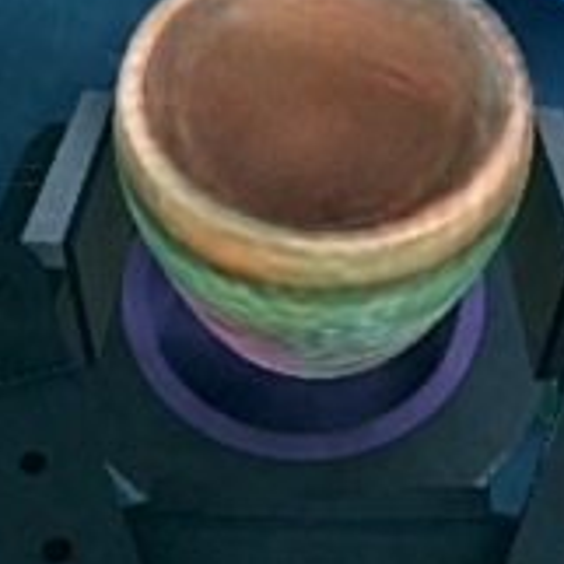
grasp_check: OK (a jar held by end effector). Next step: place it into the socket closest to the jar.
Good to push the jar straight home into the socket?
Not yet. Swing the jar's rear end 2 degrees toward the camera, pivoting on its leading end. Shift the jar 2.4 mm left. Then slide it straight in.
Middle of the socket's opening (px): [303, 282]
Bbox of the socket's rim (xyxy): [145, 152, 460, 435]
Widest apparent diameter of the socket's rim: 316 px
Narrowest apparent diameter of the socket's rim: 281 px
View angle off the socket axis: 27 degrees
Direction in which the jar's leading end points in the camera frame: [-0.01, 0.62, 0.78]
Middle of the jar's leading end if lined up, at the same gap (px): [304, 264]
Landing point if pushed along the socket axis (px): [316, 284]
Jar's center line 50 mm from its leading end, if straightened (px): [329, 93]
